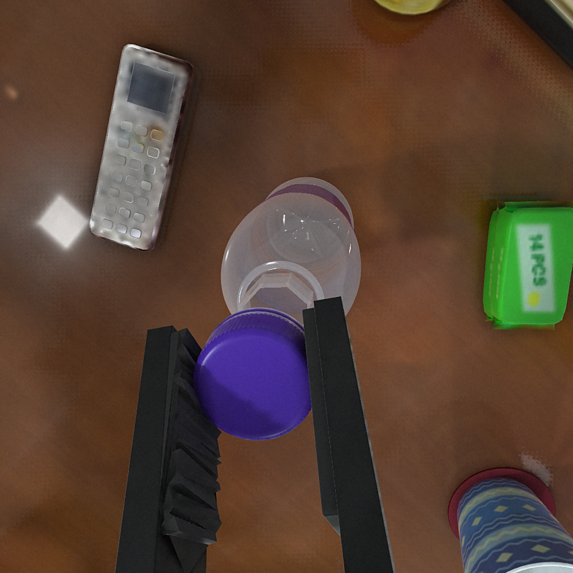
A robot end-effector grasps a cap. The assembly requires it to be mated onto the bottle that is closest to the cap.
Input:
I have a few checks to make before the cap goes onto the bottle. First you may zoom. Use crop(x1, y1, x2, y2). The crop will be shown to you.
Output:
crop(110, 250, 310, 450)
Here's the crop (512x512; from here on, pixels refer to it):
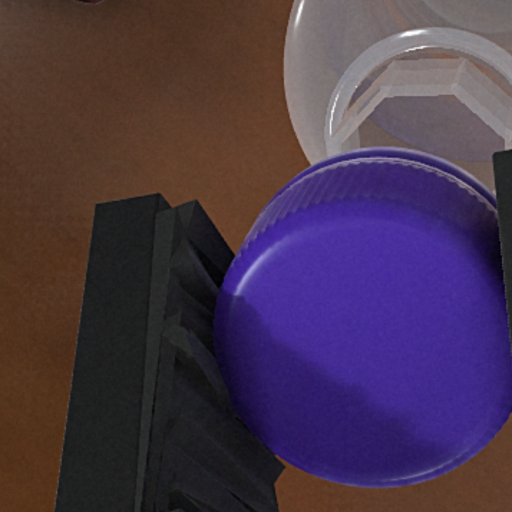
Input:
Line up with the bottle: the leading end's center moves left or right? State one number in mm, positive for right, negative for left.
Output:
+0.1
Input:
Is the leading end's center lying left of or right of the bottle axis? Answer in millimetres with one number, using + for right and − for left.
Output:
-0.1
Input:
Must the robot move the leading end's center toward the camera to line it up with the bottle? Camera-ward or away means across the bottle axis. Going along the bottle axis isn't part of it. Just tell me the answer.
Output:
yes
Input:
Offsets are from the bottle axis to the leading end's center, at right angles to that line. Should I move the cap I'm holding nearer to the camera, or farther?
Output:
I should move it nearer.
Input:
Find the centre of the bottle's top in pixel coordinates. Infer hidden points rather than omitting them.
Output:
[424, 175]
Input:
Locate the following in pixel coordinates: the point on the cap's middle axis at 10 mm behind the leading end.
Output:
[376, 323]
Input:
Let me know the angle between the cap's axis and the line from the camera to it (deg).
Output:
25
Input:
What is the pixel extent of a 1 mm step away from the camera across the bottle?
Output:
7.6
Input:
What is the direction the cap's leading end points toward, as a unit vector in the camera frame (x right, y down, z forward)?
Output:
[0.07, -0.28, 0.96]
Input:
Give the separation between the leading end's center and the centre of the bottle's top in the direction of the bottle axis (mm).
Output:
27.5
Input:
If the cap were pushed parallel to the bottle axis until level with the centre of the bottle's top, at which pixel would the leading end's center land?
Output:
[417, 191]
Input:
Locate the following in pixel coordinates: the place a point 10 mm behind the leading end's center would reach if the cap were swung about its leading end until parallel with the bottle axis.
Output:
[375, 321]
